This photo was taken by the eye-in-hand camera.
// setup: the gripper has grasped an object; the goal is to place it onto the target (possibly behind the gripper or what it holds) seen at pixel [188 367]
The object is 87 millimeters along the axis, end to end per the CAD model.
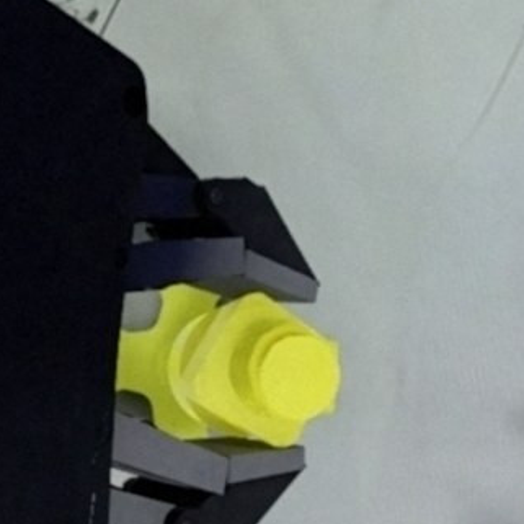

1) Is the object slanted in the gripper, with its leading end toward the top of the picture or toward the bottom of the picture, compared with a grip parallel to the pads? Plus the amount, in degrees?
0°
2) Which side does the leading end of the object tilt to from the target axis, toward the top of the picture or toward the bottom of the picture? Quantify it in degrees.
0°
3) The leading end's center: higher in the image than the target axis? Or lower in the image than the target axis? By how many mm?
0.6 mm lower
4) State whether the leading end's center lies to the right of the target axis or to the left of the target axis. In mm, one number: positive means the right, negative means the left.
12.6
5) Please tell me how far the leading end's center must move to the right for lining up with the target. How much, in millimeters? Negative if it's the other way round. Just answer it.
-12.6
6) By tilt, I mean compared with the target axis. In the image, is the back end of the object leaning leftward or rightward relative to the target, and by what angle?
Rightward, 6°
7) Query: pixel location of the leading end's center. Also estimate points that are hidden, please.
(222, 369)
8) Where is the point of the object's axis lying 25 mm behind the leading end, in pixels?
(237, 369)
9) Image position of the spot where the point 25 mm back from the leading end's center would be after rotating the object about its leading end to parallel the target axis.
(229, 369)
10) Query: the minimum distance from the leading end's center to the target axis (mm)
12.6
